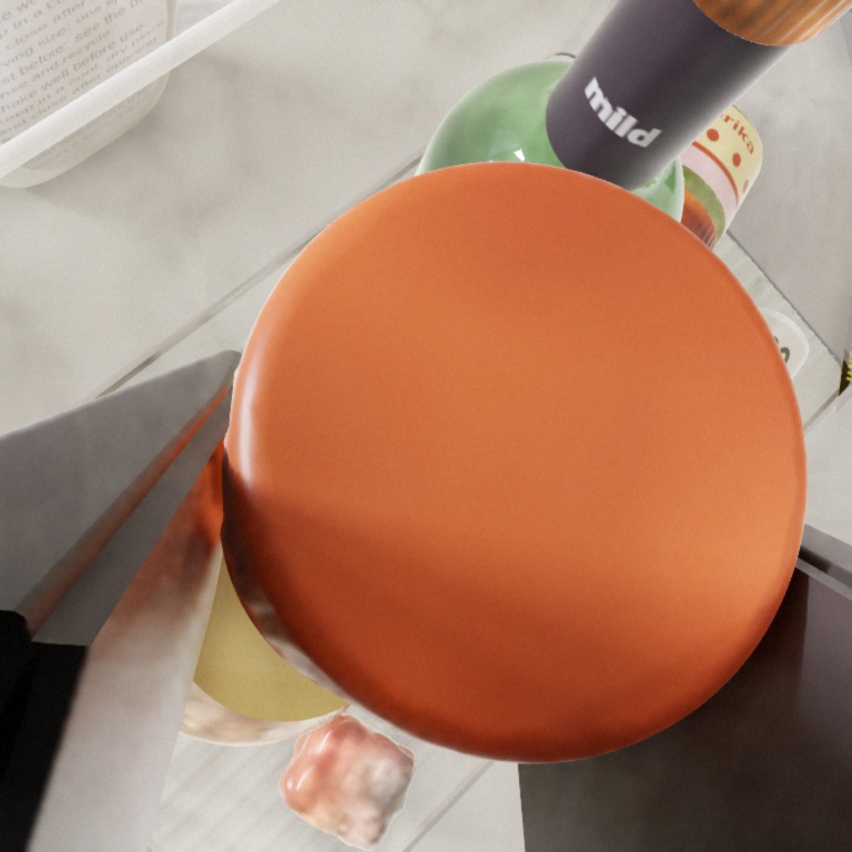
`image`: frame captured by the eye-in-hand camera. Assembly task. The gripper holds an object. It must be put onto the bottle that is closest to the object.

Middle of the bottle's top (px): (291, 591)
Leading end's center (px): (418, 505)
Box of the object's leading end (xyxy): [220, 320, 599, 710]
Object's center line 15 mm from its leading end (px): (494, 465)
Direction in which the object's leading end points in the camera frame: [-0.23, 0.20, 0.95]

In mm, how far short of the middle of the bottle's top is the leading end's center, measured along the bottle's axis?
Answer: Hard to tell from nearly end-on: probably 20 to 31 mm. A look from the side would help.
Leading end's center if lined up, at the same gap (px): (320, 591)
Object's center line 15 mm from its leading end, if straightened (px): (490, 474)
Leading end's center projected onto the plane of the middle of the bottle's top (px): (362, 530)

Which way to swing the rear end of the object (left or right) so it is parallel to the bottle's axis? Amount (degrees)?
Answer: 1° left

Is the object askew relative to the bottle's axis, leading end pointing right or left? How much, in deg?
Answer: 1° left

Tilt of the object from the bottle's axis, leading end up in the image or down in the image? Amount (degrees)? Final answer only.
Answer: 1° down

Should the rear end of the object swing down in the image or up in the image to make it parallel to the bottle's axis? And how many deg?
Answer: 1° down

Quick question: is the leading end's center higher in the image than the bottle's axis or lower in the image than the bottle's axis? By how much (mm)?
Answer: 5.1 mm higher

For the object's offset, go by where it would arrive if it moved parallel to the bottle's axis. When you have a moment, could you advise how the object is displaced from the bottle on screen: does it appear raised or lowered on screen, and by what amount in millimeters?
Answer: Raised, 5.1 mm

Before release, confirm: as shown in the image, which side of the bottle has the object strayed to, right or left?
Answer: Right

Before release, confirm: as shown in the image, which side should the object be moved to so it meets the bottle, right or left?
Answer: Left
